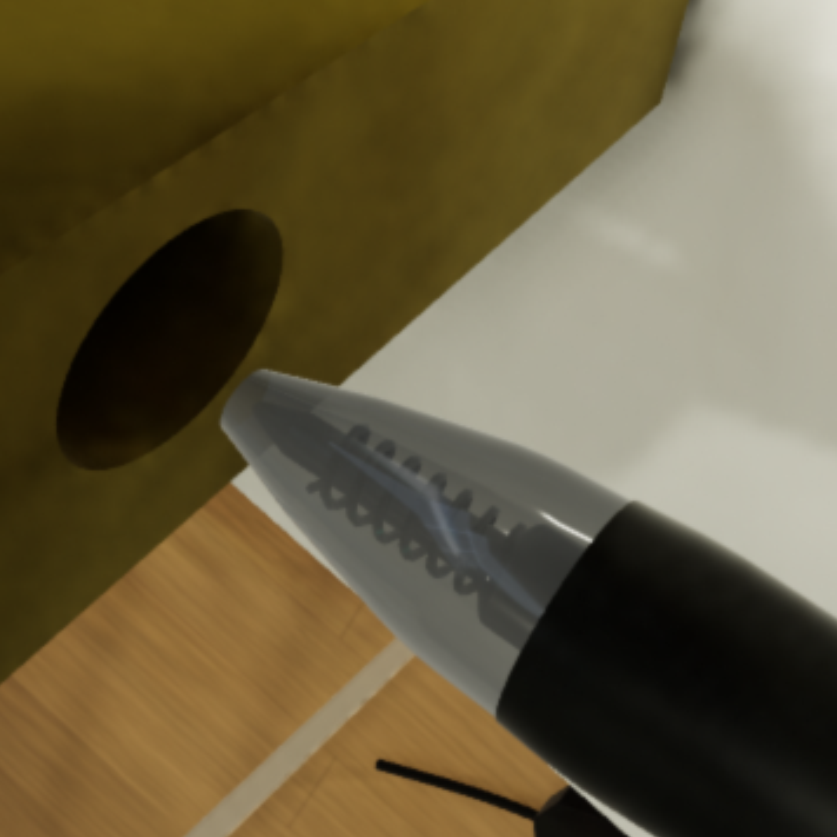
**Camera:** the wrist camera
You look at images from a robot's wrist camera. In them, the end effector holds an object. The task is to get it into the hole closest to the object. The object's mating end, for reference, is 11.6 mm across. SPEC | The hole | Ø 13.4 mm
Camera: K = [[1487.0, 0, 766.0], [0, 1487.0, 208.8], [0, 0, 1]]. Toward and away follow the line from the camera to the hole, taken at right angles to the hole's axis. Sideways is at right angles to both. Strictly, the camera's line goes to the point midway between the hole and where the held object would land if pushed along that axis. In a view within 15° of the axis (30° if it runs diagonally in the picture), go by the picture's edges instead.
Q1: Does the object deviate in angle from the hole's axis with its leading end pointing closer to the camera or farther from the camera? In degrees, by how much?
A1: closer, 1.2°
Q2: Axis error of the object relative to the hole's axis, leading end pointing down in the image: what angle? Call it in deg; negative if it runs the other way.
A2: 0.5
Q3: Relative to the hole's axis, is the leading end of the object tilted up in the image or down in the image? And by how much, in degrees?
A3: down, 0.5°
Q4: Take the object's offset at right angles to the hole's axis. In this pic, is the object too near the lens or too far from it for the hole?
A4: Too far
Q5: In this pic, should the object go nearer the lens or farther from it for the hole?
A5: Nearer
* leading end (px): (245, 399)
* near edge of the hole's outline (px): (112, 296)
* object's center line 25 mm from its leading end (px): (710, 699)
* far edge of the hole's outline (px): (232, 376)
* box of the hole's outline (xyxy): [57, 209, 283, 469]
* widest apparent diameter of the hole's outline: 314 px
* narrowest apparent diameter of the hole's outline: 142 px
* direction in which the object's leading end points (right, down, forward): [-0.85, -0.49, 0.18]
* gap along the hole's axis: 3.4 mm
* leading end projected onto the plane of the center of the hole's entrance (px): (187, 361)
